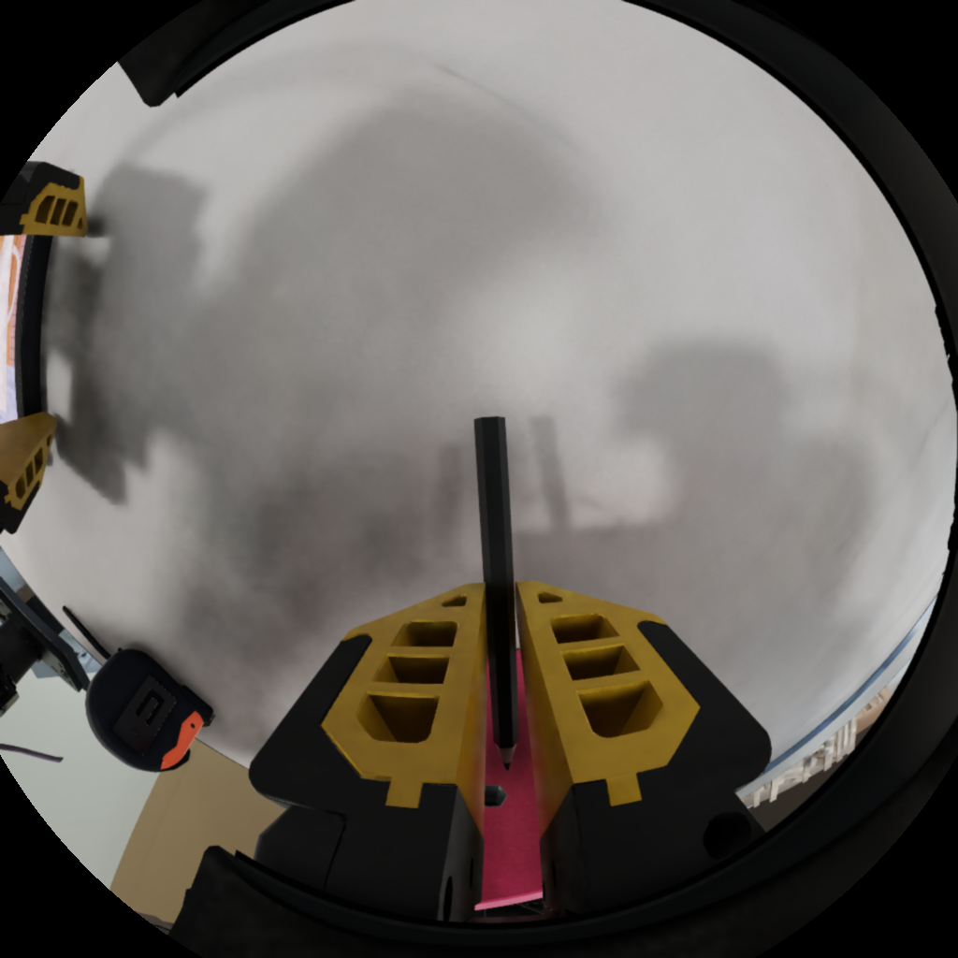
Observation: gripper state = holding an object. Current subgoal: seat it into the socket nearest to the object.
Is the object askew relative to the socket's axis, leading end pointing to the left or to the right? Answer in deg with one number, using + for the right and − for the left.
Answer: 8
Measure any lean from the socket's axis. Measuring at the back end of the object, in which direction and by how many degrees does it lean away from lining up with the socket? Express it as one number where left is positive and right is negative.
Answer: +8°
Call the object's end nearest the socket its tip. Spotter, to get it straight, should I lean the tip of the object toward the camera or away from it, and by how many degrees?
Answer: Away from the camera, 18°
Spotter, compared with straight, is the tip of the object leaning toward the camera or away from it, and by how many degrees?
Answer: Toward the camera, 18°
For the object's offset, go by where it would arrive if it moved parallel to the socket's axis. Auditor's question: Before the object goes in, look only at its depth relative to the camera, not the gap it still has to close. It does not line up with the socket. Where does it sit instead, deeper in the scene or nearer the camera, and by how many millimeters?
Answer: Deeper in the scene, 7.1 mm
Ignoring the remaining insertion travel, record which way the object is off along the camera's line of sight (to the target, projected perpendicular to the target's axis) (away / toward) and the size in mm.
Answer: Away, 7.1 mm
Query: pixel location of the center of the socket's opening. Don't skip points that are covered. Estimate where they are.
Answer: [492, 795]
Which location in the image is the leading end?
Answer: [507, 769]
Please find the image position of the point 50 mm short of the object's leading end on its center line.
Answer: [501, 636]
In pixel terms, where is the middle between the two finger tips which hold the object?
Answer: [499, 596]
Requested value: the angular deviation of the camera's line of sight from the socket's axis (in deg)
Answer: 21°
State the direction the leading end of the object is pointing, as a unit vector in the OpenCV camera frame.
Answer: [0.06, 1.00, 0.05]
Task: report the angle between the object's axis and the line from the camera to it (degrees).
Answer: 43°
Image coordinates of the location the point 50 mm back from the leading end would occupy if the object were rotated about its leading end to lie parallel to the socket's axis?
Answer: [524, 678]
